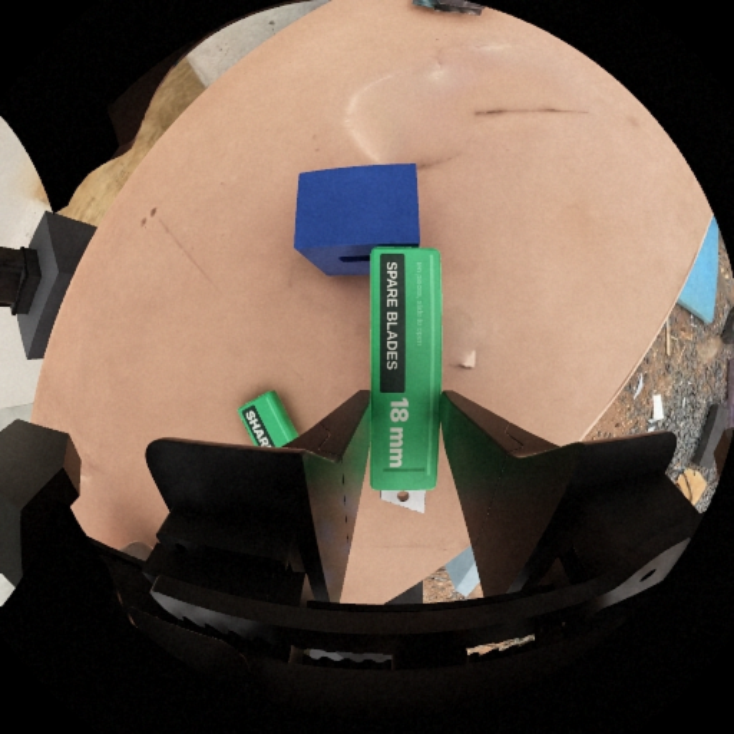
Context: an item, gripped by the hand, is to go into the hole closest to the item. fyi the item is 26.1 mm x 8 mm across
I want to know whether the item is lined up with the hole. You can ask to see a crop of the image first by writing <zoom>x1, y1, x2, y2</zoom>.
<zoom>300, 170, 610, 480</zoom>
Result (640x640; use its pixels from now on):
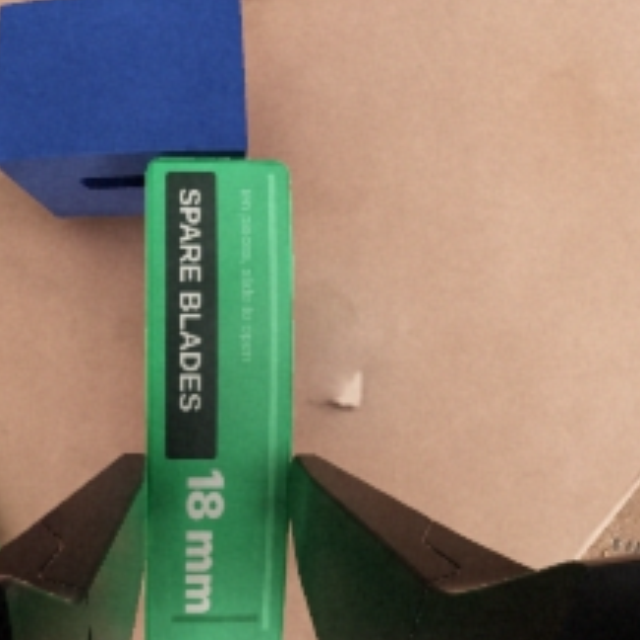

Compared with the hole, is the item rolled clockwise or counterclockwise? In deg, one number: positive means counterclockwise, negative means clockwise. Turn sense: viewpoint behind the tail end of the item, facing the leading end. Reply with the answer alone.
-6

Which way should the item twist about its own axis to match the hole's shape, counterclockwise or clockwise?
counterclockwise

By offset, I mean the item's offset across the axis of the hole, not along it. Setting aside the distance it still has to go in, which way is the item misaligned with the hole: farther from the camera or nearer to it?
Nearer

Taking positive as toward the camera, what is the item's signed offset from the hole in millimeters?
+16 mm

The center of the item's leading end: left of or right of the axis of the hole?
right

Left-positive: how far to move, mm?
14 mm

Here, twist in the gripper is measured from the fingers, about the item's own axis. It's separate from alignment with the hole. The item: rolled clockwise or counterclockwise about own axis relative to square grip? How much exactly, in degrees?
0 degrees

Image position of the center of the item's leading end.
(217, 162)

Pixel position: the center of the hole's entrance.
(145, 181)

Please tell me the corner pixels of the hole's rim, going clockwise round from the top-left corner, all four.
(78, 178), (208, 173), (210, 185), (87, 189)

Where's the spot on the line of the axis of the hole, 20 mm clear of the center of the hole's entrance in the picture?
(145, 275)

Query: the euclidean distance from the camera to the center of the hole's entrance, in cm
13.7 cm

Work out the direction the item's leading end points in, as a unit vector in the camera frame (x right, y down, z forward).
[0.00, -1.00, -0.05]

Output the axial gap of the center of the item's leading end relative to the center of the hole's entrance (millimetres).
1 mm

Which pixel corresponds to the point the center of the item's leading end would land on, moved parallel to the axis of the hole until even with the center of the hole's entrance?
(217, 156)
